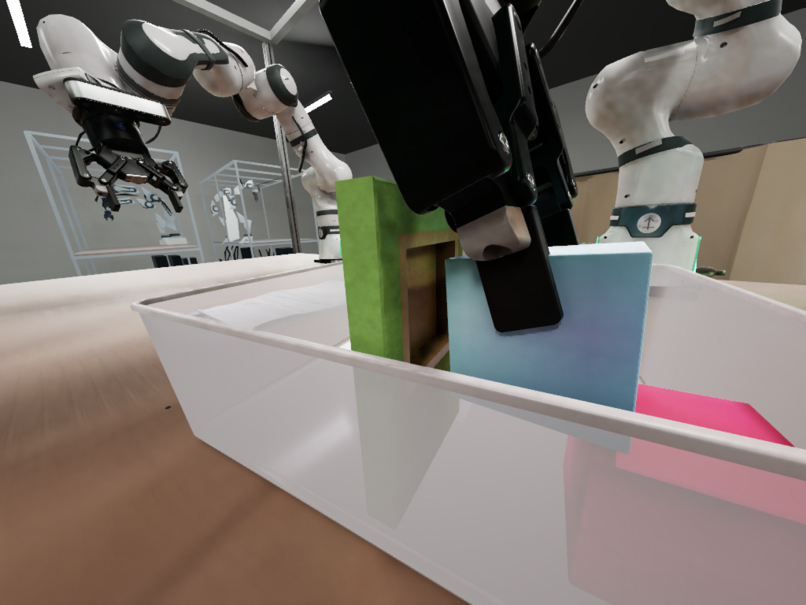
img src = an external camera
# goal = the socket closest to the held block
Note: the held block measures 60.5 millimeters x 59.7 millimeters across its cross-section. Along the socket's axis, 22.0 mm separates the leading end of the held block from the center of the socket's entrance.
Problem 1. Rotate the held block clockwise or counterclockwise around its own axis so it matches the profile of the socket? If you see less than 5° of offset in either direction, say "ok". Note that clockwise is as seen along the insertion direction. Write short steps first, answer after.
Across its leading end, its midline runs from (476, 253) to (478, 369)
Matched to the socket, that would run from (475, 253) to (479, 368)
So it's rolled about 1° clockwise
Answer: ok
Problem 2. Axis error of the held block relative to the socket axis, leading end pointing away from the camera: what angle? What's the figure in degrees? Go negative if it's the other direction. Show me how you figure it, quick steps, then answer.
If it were straight, the held block would be seen about 77° from end-on
It's seen about 66° from end-on
Its back end leans 77 - 66 = 11° closer to the camera, so its leading end points farther from the camera
Answer: 11
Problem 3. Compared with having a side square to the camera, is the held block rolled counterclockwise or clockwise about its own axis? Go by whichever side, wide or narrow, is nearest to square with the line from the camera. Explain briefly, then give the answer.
Across its leading end, its midline runs from (476, 253) to (478, 369)
Square to the camera, that would run from (483, 254) to (471, 374)
So it's rolled about 17° counterclockwise
Answer: Counterclockwise
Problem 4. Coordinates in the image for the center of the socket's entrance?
(435, 302)
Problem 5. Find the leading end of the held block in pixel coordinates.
(477, 314)
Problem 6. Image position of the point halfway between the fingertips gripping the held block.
(553, 312)
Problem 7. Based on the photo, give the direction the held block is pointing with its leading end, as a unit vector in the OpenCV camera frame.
[-0.77, -0.08, 0.63]
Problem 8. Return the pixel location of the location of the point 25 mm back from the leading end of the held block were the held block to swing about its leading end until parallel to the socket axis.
(532, 320)
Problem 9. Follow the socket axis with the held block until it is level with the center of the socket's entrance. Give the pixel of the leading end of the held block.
(436, 309)
